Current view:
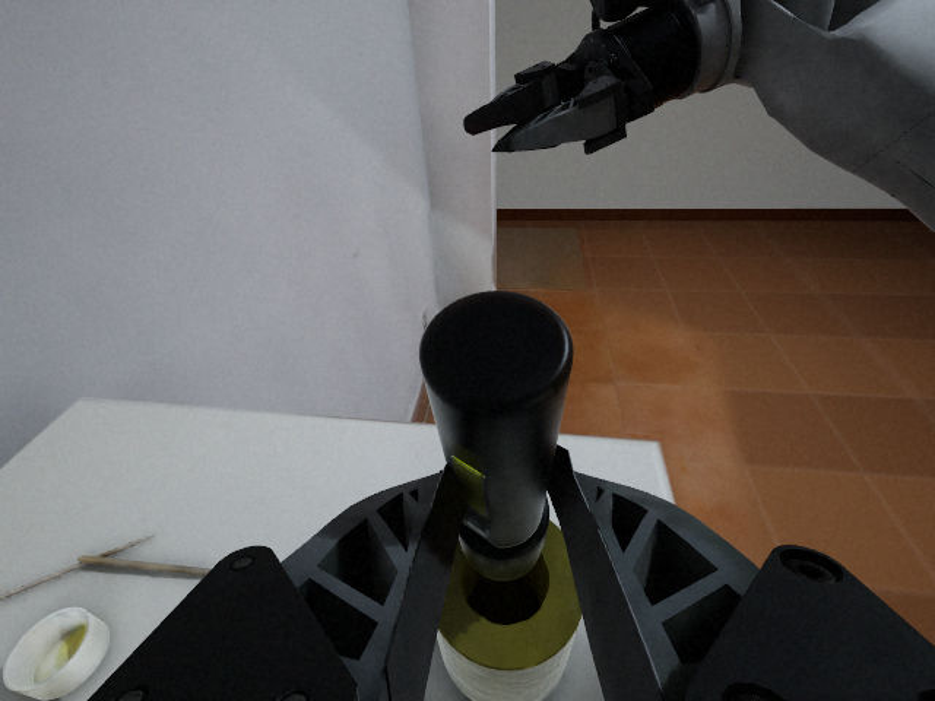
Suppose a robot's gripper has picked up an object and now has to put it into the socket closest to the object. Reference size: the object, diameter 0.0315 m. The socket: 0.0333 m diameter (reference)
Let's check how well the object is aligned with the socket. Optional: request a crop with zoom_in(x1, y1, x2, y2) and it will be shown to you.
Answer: zoom_in(330, 250, 750, 670)
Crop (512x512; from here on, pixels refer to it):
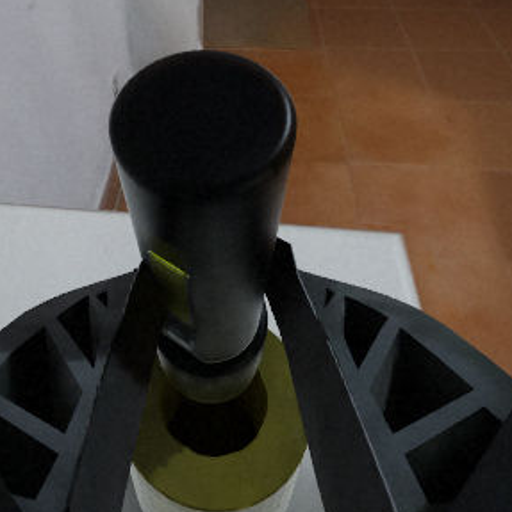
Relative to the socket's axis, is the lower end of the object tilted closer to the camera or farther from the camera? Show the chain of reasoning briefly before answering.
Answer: If it were straight, the object would be seen about 27° from end-on
It's seen about 15° from end-on
Its upper end leans 27 - 15 = 12° closer to the camera, so its lower end points farther from the camera
=> Farther
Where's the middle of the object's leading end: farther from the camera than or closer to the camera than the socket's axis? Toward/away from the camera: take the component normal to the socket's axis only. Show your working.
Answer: Lower end at [209, 350], socket at [212, 395]
Gap along the axis ≈ 5.9 mm
Pushed straight in, it lands at [209, 359]
Its miss has a component of 35.9 px farther from the camera
Scale that way ≈ 3.22 px/mm
Offset = 35.9 / 3.22 = 11.1 mm
=> Farther
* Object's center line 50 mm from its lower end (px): [207, 293]
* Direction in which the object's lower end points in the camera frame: [0.07, 0.61, 0.79]
